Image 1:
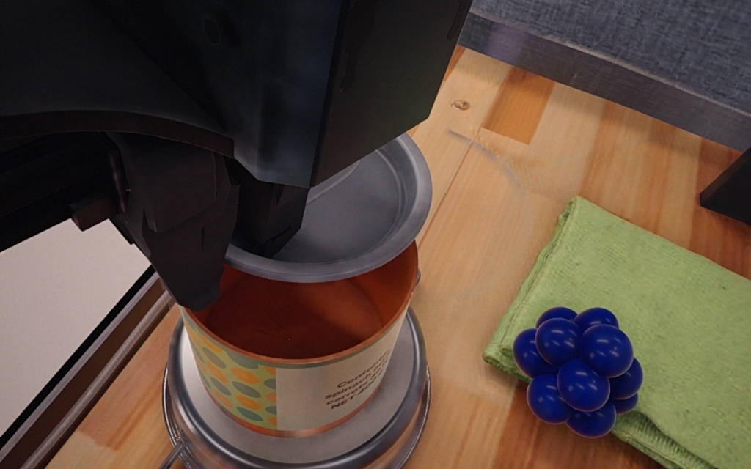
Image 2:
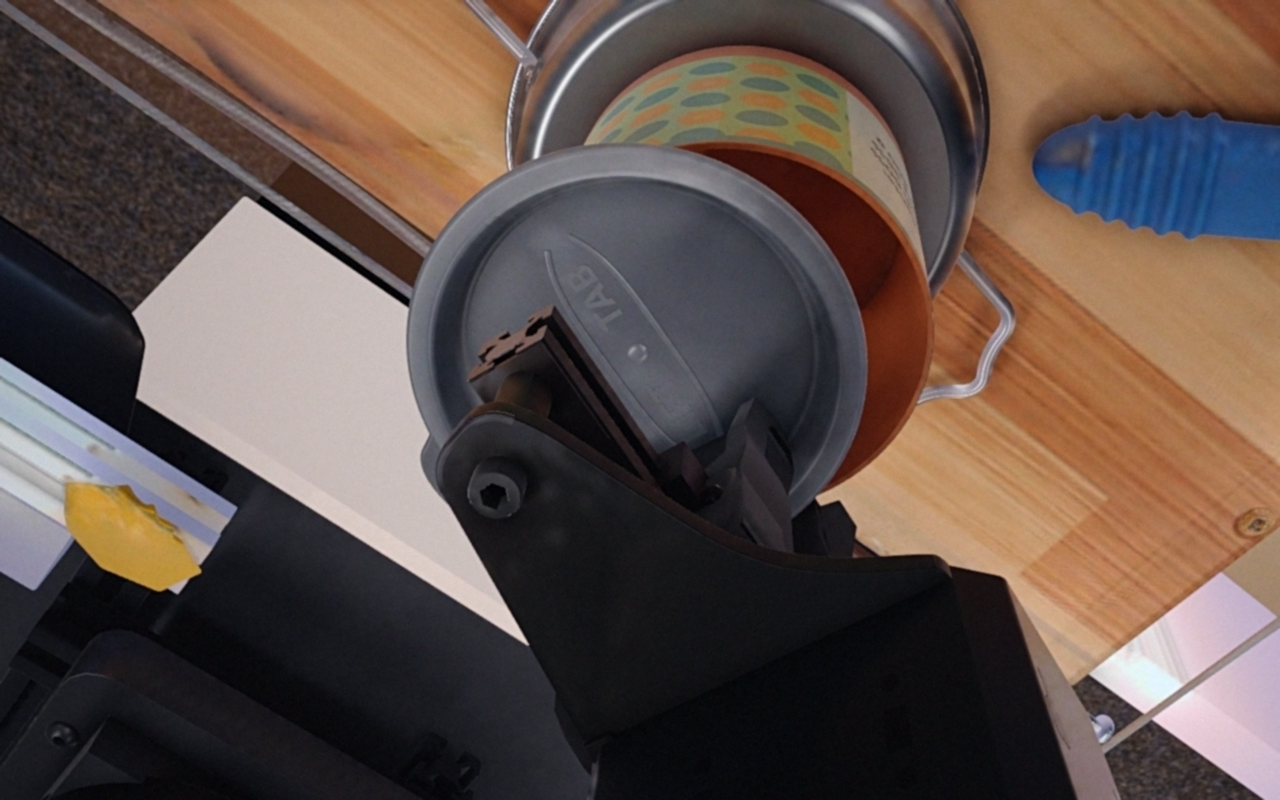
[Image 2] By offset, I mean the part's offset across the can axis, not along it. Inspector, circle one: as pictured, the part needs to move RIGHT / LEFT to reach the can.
Right

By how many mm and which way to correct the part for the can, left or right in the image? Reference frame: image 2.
12.3 mm right

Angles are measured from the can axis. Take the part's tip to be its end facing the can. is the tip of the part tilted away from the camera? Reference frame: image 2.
yes

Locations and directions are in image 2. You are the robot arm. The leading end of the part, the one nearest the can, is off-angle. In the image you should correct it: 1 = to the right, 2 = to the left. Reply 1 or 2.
2

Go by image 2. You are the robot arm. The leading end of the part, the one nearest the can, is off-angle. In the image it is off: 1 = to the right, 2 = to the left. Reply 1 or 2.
1

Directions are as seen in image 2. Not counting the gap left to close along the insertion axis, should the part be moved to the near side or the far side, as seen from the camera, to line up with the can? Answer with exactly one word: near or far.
far

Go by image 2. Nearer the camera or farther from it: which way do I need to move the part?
Farther from it.

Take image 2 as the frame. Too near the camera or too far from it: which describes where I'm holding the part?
Too near the camera.
